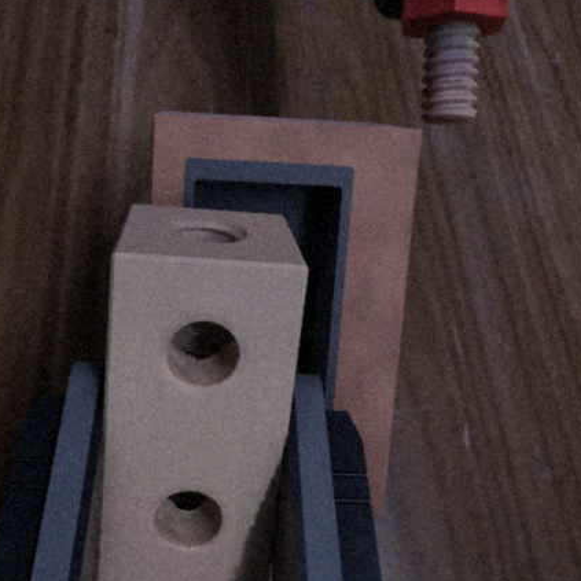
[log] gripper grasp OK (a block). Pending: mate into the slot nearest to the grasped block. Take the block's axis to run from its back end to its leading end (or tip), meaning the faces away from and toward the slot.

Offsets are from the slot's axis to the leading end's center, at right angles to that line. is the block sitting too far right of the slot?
no
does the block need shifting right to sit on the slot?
yes
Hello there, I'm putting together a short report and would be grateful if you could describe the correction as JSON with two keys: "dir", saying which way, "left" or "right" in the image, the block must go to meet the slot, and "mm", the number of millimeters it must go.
{"dir": "right", "mm": 13.9}
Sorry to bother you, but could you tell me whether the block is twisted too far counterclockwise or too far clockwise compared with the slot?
Clockwise
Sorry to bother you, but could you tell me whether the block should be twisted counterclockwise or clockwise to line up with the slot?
Counterclockwise
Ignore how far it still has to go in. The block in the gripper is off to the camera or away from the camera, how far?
Away from the camera, 1.3 mm.
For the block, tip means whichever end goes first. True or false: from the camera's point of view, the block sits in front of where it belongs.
False
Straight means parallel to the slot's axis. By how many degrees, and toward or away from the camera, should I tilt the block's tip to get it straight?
5 degrees, away from the camera.
